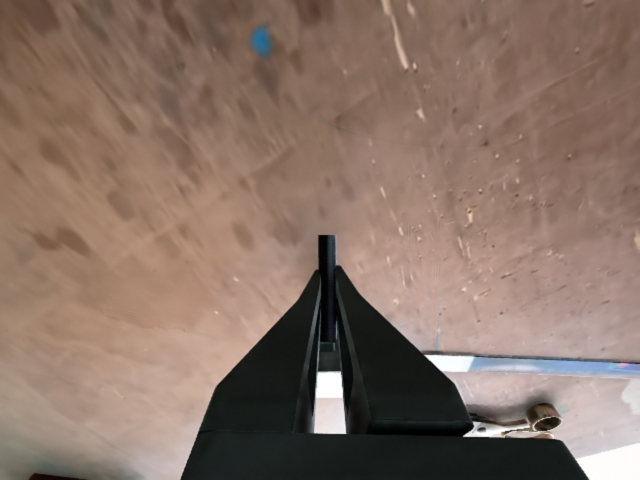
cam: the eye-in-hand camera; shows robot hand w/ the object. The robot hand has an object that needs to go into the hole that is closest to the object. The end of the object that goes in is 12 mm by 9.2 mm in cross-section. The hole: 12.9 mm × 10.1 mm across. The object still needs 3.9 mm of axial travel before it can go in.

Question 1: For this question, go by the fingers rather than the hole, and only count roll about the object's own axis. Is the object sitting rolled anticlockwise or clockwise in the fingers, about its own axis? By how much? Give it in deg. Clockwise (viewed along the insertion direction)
7° clockwise
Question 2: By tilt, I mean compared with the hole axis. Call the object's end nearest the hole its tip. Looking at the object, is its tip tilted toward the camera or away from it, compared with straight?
toward
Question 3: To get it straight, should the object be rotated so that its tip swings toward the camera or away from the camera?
Away from the camera
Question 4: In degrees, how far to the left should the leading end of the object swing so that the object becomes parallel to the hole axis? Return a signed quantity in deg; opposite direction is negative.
1
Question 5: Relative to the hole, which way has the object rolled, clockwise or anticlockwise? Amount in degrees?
9° clockwise
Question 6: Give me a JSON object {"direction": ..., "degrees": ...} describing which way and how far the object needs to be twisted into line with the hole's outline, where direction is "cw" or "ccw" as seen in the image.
{"direction": "ccw", "degrees": 9}
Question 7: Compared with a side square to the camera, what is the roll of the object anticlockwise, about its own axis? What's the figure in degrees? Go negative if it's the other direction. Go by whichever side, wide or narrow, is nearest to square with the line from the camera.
-6
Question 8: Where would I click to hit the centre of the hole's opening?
x=325, y=340
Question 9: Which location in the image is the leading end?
x=328, y=336
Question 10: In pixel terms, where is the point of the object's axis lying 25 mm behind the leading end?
x=328, y=292
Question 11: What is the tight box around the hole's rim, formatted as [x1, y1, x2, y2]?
[316, 329, 335, 352]
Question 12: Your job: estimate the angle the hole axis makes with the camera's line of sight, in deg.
27
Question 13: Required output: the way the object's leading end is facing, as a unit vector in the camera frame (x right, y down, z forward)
[0.01, 1.00, 0.03]
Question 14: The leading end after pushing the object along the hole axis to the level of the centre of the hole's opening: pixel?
x=328, y=340
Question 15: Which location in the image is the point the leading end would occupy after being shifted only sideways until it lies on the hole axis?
x=325, y=336
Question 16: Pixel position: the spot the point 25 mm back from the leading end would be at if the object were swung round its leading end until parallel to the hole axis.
x=328, y=310
